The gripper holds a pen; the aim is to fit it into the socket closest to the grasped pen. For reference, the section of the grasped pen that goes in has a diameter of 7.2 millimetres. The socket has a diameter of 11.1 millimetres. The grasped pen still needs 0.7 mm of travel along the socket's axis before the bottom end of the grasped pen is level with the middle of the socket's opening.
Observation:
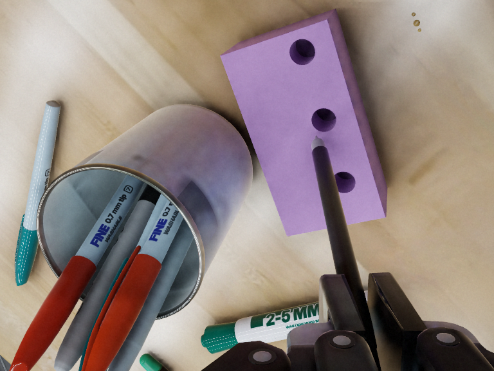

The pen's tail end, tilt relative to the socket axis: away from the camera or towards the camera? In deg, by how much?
away, 4°
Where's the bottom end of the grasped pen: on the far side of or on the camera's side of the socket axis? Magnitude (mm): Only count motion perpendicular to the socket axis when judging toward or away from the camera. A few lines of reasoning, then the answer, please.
Leading end at [316, 136], socket at [323, 120]
Gap along the axis ≈ 0.7 mm
Pushed straight in, it lands at [316, 135]
Its miss has a component of 16.9 px away from the camera
Scale that way ≈ 2.09 px/mm
Offset = 16.9 / 2.09 = 8.1 mm
=> far side, 8.1 mm
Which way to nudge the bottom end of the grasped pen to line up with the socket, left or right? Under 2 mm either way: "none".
none
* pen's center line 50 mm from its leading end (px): [331, 200]
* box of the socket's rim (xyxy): [311, 108, 336, 131]
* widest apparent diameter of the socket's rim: 25 px
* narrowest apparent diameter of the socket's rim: 23 px
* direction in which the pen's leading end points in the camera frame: [-0.01, -0.57, 0.82]
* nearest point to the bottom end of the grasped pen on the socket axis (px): [323, 120]
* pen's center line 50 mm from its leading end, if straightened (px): [297, 181]
